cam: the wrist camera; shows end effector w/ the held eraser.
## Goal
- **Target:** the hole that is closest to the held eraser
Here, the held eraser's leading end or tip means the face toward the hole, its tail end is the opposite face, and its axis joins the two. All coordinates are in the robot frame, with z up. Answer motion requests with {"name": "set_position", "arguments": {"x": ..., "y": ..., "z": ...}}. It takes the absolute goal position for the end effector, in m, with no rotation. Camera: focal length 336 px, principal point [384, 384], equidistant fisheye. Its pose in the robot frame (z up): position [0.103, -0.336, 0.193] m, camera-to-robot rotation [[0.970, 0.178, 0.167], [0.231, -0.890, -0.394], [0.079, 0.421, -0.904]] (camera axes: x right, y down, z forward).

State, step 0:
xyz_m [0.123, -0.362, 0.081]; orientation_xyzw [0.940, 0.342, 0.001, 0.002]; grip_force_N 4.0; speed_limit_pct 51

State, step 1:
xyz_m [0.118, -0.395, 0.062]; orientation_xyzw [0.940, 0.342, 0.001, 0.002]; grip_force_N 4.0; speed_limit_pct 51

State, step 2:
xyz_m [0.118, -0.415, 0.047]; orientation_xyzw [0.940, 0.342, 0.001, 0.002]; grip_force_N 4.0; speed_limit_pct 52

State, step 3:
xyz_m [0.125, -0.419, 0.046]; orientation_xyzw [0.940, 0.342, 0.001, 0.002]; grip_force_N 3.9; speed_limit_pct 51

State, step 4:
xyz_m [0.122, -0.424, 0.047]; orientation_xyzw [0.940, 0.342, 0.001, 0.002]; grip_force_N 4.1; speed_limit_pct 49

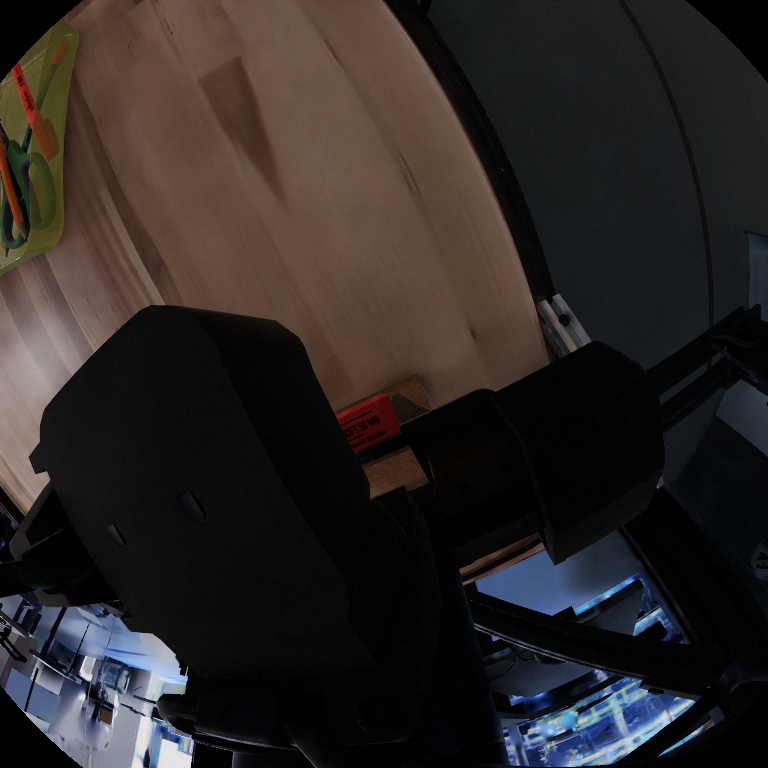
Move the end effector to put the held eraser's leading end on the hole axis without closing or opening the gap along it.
{"name": "set_position", "arguments": {"x": 0.122, "y": -0.424, "z": 0.047}}
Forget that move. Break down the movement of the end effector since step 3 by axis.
[-0.003, -0.005, 0.001]
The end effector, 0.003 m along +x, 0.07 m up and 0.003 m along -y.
{"name": "set_position", "arguments": {"x": 0.125, "y": -0.427, "z": 0.117}}
